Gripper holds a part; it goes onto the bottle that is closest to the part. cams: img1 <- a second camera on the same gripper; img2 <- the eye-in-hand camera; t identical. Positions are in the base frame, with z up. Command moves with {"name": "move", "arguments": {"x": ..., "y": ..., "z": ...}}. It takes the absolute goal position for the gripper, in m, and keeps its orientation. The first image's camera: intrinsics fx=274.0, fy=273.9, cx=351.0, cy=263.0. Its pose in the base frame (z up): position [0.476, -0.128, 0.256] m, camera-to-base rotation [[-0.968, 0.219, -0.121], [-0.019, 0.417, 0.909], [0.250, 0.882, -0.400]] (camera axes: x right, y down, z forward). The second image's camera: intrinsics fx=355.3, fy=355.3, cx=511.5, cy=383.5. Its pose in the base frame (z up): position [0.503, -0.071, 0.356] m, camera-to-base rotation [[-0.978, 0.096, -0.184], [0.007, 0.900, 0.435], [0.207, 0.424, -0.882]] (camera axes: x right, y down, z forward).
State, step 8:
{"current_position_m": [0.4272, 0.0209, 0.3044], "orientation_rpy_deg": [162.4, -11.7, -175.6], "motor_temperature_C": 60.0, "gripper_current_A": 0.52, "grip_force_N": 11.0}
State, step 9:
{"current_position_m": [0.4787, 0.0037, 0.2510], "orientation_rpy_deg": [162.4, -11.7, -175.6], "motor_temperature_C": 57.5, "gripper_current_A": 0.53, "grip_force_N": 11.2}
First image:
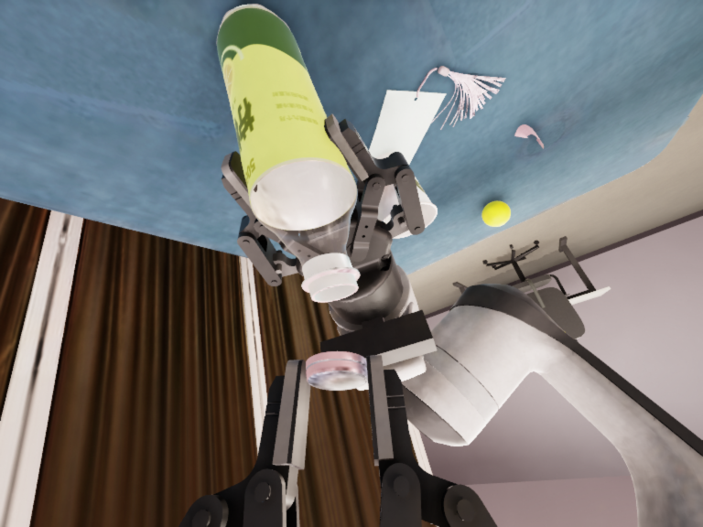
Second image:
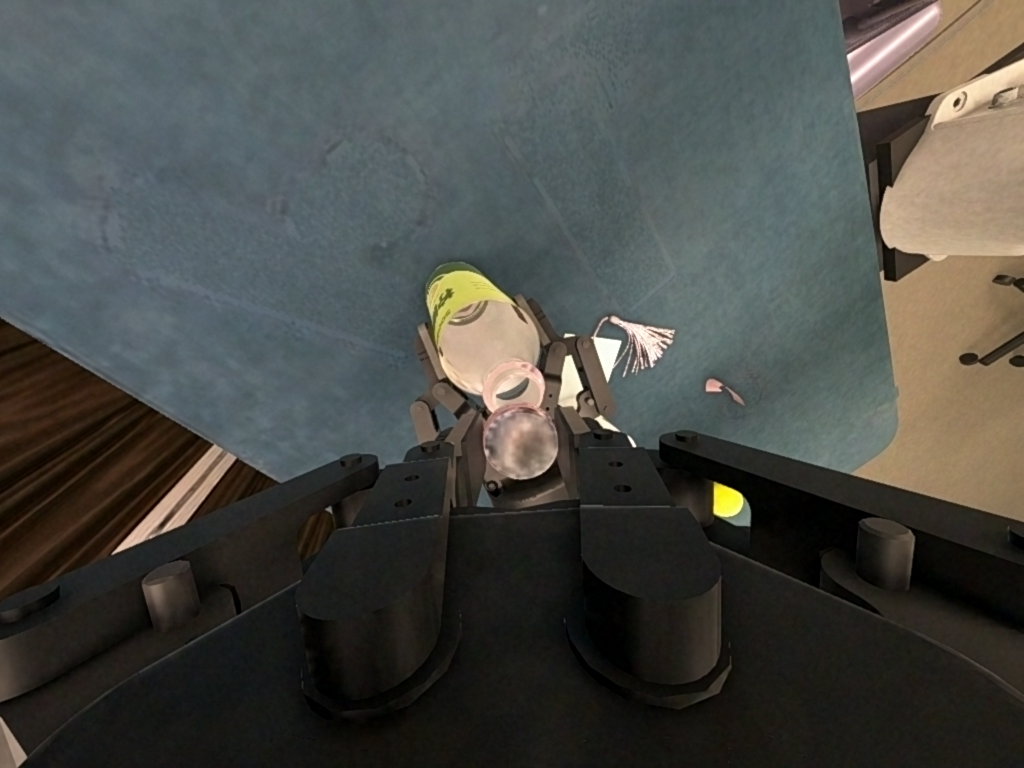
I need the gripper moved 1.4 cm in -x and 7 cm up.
{"name": "move", "arguments": {"x": 0.4647, "y": 0.0037, "z": 0.3210}}
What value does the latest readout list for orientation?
[162.4, -11.7, -175.6]
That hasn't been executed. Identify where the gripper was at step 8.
[0.4272, 0.0209, 0.3044]
